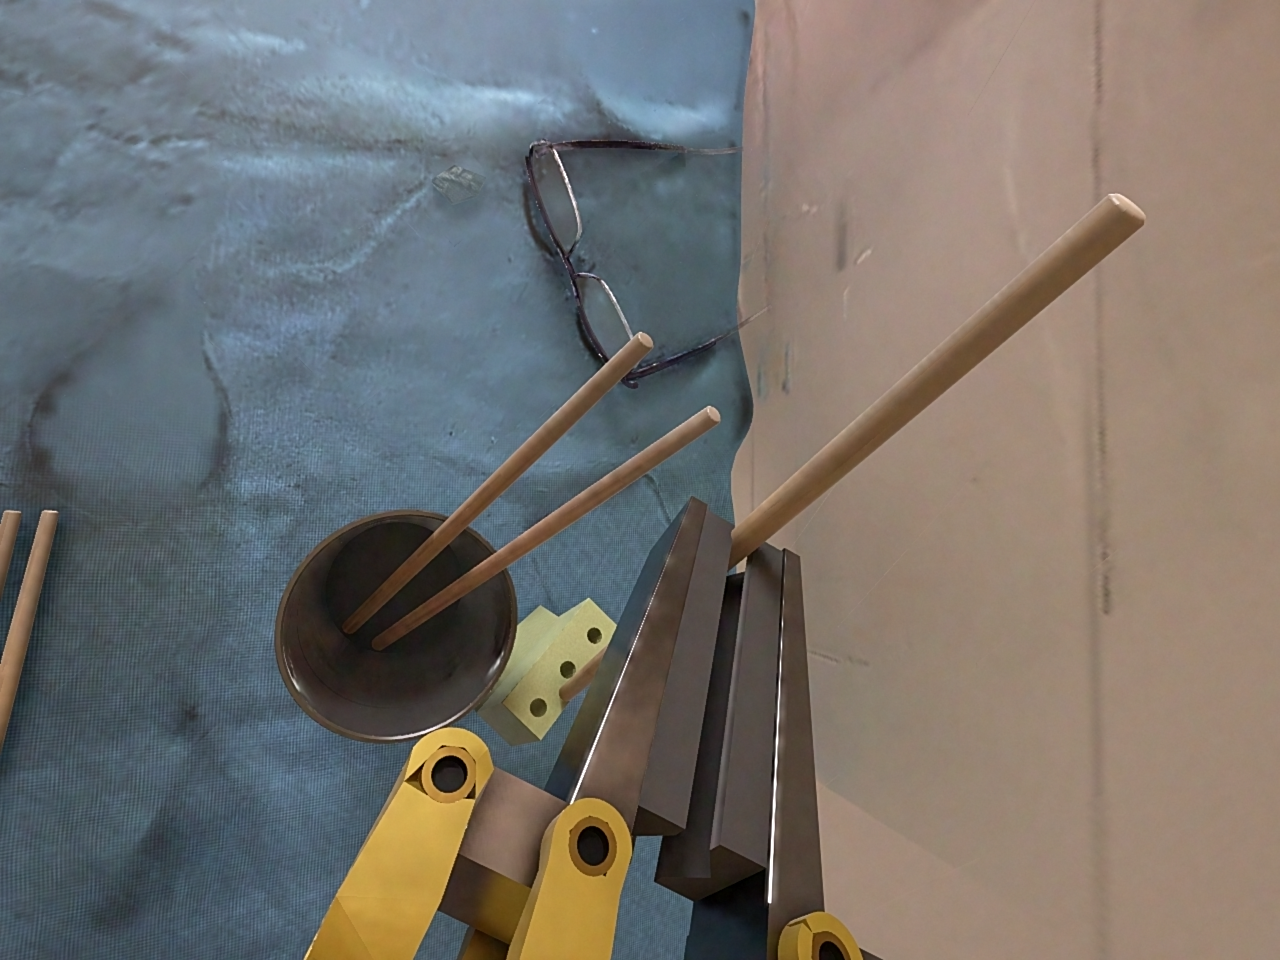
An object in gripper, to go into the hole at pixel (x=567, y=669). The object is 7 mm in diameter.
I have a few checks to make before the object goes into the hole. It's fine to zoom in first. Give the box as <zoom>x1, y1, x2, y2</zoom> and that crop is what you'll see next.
<zoom>530, 640, 640, 750</zoom>
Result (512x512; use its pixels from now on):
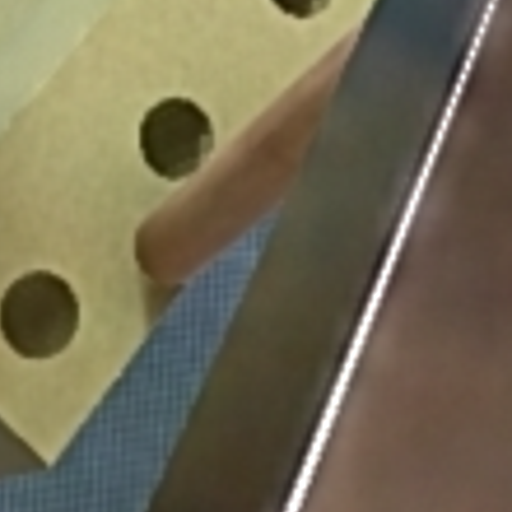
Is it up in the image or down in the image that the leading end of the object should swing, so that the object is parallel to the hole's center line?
up
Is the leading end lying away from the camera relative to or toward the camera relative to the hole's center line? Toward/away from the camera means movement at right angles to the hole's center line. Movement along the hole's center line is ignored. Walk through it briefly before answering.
Leading end at [168, 247], hole at [176, 138]
Gap along the axis ≈ 1.7 mm
Pushed straight in, it lands at [161, 250]
Its miss has a component of 47.7 px toward the camera
Scale that way ≈ 10.18 px/mm
Offset = 47.7 / 10.18 = 4.7 mm
=> toward
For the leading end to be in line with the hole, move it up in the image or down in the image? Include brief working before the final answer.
Leading end at [168, 247], hole at [176, 138]
Gap along the axis ≈ 1.7 mm
Pushed straight in, it lands at [161, 250]
Its miss has a component of 98.9 px down in the image
Scale that way ≈ 11.26 px/mm
Offset = 98.9 / 11.26 = 8.8 mm
=> up
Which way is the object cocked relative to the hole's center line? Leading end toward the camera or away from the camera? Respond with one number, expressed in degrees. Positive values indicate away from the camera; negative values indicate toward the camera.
5
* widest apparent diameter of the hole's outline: 84 px
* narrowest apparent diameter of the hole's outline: 74 px
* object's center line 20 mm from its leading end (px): [232, 192]
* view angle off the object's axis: 20 degrees
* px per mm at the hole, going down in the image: 11.1
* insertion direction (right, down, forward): [-0.48, 0.42, 0.77]
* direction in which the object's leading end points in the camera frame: [-0.37, 0.52, 0.77]
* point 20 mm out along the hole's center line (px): [264, 101]
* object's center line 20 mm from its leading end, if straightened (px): [259, 216]
